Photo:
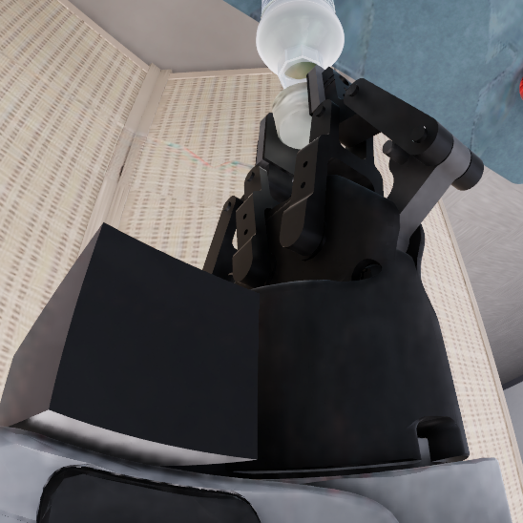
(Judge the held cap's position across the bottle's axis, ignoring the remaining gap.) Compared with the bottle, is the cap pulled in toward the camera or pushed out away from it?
Pushed out
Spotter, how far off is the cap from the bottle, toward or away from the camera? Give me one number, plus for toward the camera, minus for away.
-2 mm
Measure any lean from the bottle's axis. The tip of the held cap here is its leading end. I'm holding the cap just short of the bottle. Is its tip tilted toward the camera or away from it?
Toward the camera.
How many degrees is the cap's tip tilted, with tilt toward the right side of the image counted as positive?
-6°
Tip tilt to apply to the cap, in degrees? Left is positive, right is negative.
-6°
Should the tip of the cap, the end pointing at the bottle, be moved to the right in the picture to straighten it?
Yes
